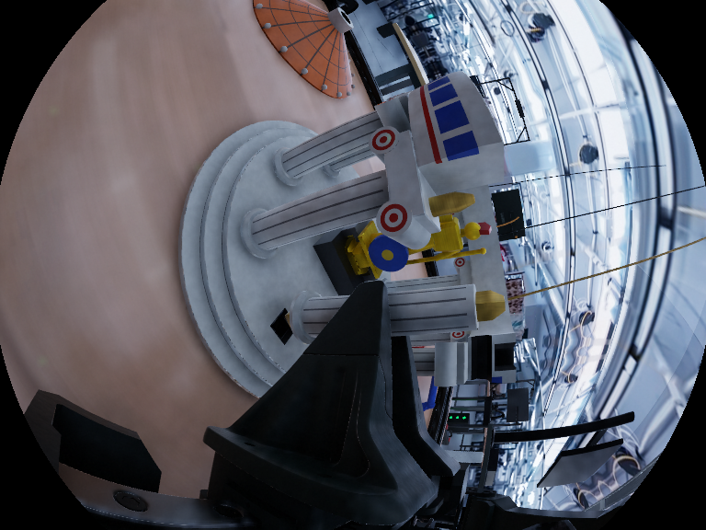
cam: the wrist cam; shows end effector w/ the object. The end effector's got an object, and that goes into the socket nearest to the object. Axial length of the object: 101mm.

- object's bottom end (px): (291, 317)
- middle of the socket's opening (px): (284, 326)
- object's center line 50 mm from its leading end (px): (375, 315)
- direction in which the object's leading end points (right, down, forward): [-0.84, 0.14, 0.52]
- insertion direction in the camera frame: [-0.85, 0.14, 0.51]
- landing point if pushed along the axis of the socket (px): (278, 317)
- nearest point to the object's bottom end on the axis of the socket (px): (296, 326)
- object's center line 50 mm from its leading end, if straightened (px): (376, 315)
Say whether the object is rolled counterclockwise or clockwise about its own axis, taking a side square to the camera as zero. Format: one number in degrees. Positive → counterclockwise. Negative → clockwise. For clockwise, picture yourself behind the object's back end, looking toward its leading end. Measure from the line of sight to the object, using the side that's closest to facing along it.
+34
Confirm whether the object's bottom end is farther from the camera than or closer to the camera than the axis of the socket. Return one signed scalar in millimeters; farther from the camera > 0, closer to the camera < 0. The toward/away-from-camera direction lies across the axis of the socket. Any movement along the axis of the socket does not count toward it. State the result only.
-4
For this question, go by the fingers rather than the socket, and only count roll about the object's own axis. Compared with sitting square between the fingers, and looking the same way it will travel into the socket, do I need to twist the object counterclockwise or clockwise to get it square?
counterclockwise
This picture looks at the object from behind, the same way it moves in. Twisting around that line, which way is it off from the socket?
Clockwise.
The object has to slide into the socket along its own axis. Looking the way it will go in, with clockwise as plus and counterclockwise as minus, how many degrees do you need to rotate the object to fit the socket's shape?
-9°
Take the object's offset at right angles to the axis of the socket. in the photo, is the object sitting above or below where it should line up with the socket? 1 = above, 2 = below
1
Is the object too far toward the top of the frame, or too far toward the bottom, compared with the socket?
Too far toward the top
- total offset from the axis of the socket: 7 mm
